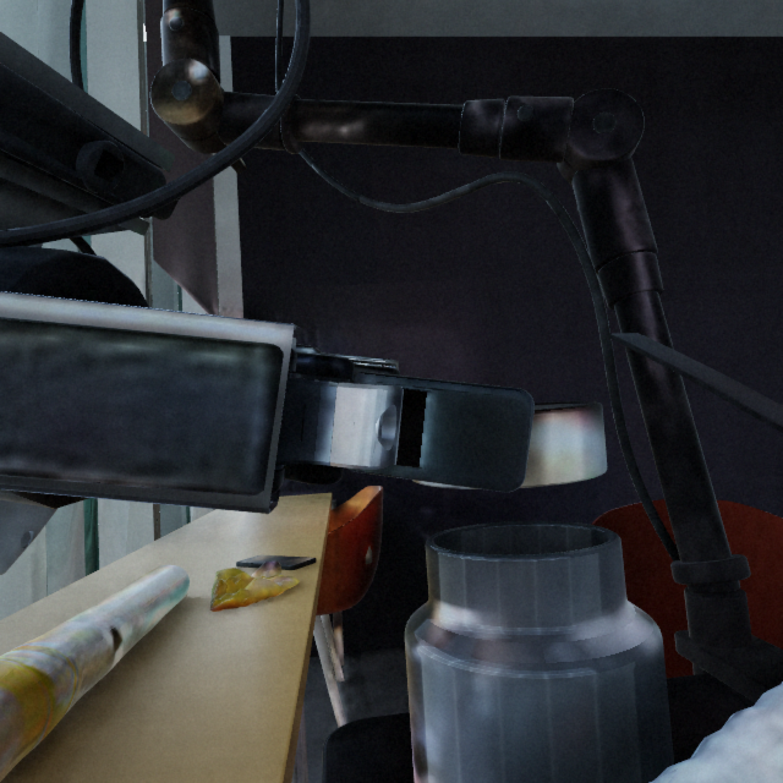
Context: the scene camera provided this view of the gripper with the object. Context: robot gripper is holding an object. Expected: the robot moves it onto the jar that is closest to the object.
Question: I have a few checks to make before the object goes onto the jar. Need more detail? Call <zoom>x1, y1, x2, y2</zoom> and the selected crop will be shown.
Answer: <zoom>360, 290, 730, 660</zoom>
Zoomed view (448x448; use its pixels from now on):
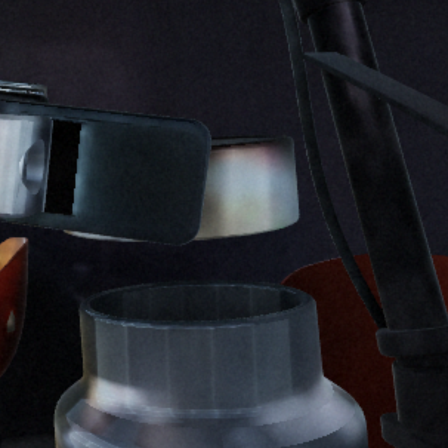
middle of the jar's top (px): x=191, y=296
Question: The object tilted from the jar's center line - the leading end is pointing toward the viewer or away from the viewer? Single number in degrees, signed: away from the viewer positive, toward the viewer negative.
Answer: 4.7
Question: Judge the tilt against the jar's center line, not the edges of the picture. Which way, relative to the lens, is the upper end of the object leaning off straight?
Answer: Toward the lens
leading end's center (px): x=175, y=221
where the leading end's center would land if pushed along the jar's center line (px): x=181, y=293
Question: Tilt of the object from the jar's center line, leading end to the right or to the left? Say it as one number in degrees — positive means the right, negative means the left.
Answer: -0.4
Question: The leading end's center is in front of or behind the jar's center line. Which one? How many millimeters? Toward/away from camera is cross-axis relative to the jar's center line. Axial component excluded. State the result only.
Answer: 4 mm behind
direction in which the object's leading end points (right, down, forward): [0.08, 1.00, -0.01]
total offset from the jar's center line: 5 mm
